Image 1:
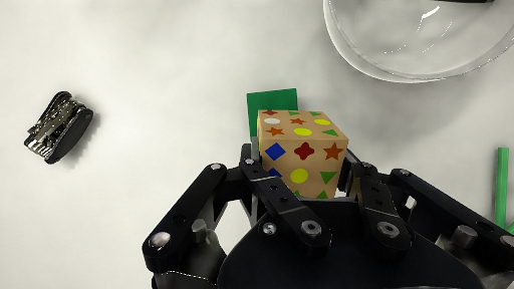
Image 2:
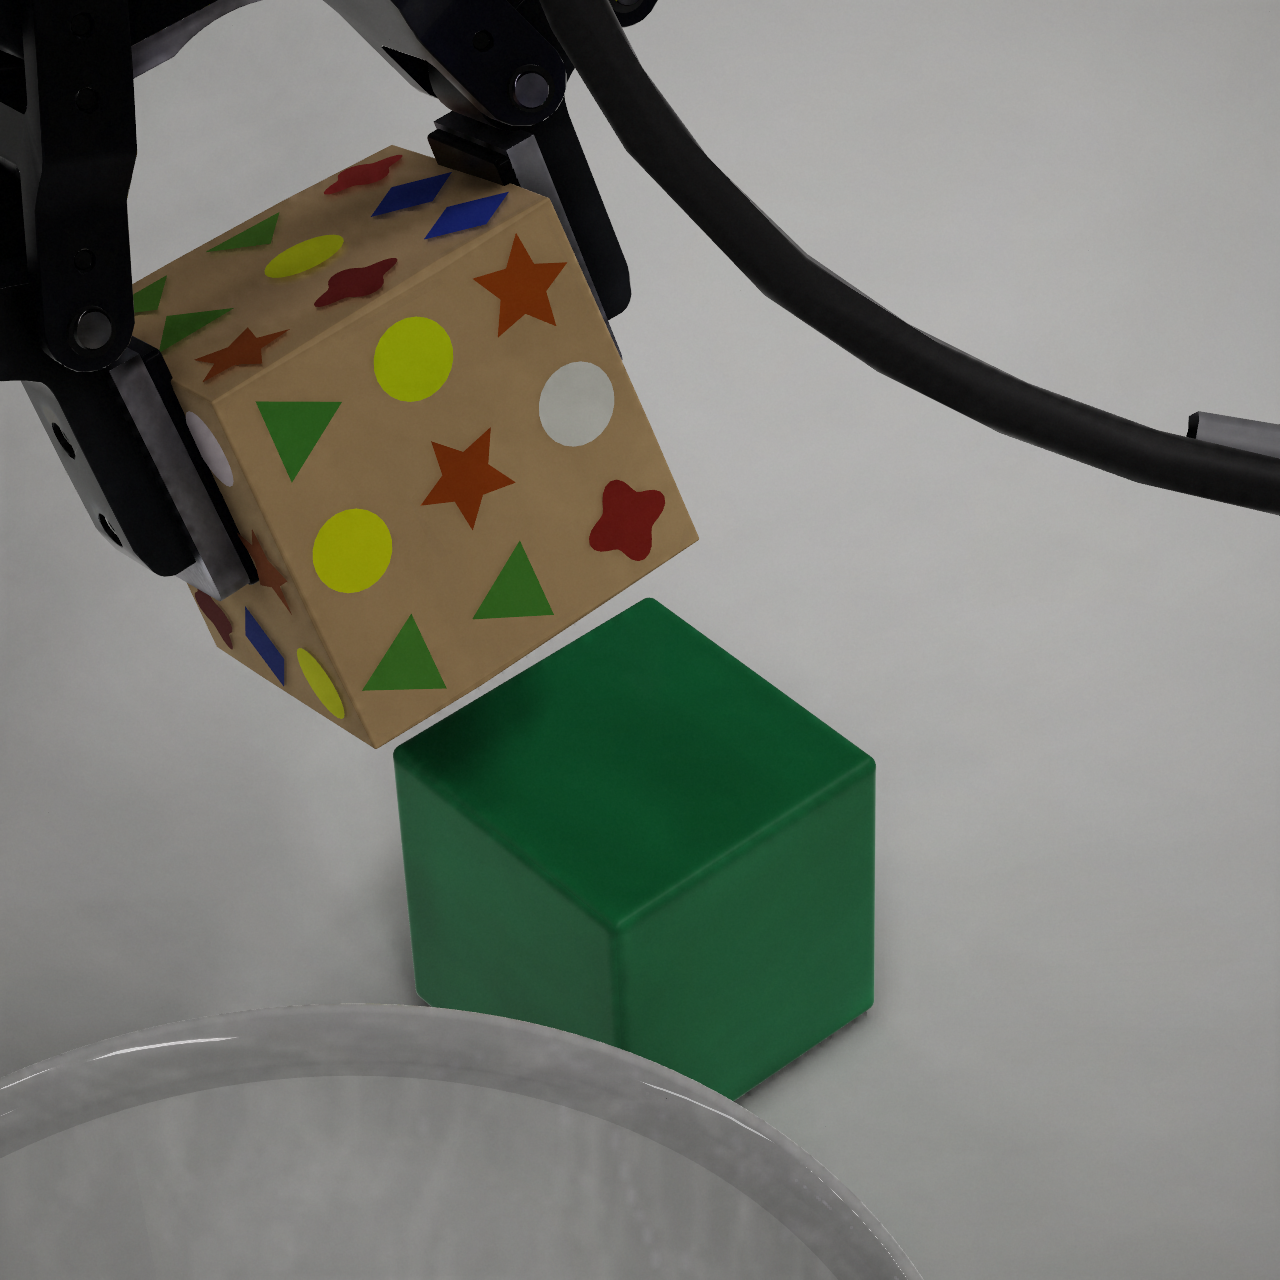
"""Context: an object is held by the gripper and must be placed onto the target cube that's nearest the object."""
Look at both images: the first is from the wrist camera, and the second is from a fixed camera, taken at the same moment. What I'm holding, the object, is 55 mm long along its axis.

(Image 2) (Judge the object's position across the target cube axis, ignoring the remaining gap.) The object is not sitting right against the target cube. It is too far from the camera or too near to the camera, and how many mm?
Too far from the camera, by 11 mm.

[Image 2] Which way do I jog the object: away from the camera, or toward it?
toward

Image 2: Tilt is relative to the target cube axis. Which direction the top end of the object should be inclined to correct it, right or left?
It should be inclined to the right.

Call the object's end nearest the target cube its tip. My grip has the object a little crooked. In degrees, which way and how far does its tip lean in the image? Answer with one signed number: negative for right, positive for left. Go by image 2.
-18°

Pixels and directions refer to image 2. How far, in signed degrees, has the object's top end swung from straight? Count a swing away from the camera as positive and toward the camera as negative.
+16°

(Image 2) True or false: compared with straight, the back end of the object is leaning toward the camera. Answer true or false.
false

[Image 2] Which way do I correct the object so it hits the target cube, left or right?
right

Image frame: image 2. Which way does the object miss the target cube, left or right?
left

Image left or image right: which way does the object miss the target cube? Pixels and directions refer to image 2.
Image left

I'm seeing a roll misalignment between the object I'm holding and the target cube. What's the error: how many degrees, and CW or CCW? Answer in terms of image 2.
9° CW

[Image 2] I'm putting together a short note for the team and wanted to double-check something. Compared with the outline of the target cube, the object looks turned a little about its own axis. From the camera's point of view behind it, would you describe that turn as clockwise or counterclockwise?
Clockwise

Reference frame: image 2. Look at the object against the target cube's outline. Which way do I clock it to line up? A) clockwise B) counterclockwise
B
